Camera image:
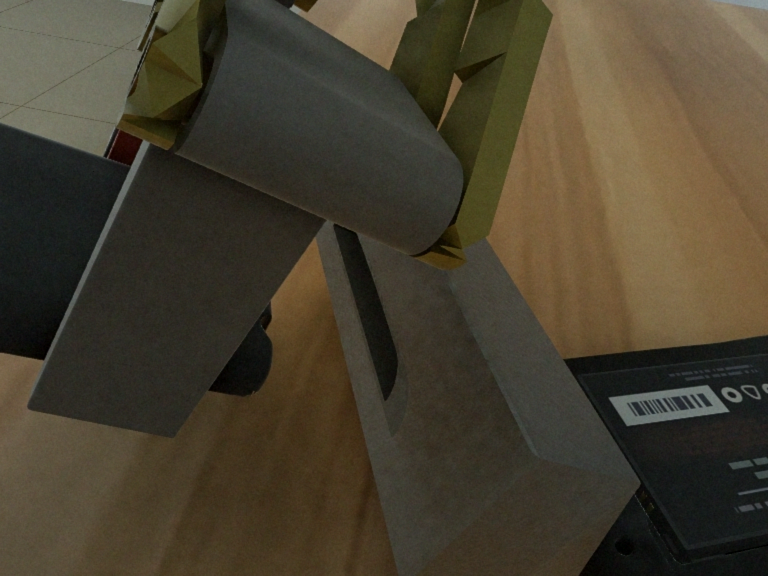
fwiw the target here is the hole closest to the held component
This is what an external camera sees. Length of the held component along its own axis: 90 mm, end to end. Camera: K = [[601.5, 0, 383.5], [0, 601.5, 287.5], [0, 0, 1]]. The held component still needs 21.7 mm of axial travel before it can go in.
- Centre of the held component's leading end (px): (267, 285)
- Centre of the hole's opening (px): (362, 286)
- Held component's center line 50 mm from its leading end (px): (22, 216)
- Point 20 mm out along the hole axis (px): (289, 259)
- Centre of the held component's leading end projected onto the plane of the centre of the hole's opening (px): (347, 312)
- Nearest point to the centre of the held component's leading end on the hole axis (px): (282, 257)
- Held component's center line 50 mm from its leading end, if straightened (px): (25, 203)

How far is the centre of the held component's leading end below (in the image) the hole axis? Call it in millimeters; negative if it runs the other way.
+7.1

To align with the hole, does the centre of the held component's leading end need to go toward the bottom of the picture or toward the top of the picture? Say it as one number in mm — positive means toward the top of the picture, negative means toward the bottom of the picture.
+7.1

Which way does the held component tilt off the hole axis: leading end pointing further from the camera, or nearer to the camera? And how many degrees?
Nearer, 2°

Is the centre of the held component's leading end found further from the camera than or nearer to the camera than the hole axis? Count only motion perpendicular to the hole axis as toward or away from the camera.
Further

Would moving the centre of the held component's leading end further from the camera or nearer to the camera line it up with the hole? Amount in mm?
Nearer, 3.4 mm

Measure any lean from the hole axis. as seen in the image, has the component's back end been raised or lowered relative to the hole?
it's been lowered.
